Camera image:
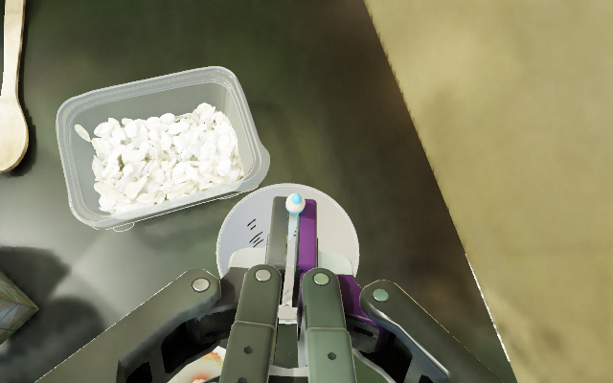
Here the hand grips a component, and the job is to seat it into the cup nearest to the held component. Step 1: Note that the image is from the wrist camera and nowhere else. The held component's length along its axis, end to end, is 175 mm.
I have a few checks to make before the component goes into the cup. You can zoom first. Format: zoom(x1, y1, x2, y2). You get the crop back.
zoom(140, 93, 430, 383)
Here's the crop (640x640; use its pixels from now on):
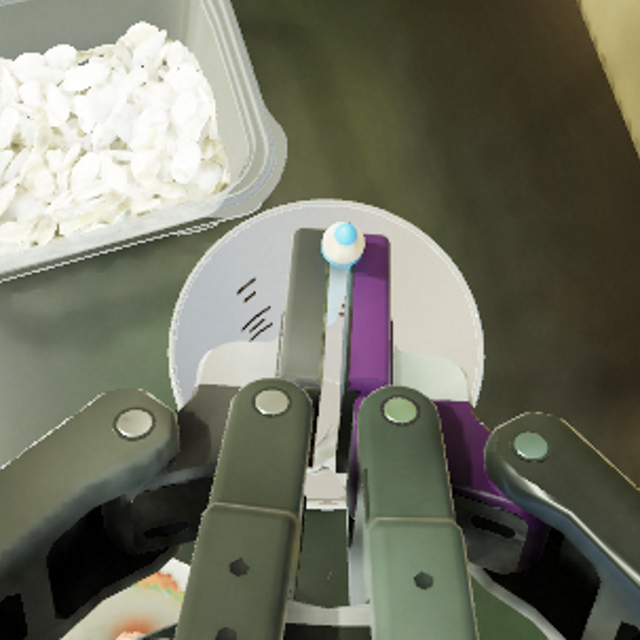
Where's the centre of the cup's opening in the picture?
(328, 345)
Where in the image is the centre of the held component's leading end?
(325, 314)
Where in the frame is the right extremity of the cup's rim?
(478, 363)
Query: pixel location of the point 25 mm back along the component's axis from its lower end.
(327, 308)
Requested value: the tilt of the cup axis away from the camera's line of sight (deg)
14.3
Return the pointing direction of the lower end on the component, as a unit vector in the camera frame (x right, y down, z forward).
[-0.06, 0.16, 0.98]
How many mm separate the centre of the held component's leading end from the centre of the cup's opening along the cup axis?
Can't tell exactly when looking along the axis: probably 0 to 22 mm. A side view would settle it.
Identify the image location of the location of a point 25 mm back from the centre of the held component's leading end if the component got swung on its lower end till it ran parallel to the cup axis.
(328, 291)
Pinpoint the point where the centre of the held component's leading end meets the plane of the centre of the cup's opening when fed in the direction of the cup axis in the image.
(325, 315)
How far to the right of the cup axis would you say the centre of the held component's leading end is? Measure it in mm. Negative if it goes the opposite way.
-1.8
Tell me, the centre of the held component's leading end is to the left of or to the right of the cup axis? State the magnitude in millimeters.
1.8 mm left
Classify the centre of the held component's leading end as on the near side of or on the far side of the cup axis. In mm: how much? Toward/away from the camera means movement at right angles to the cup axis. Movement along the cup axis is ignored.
9.5 mm to the far side
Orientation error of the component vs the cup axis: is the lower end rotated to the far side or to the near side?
far side
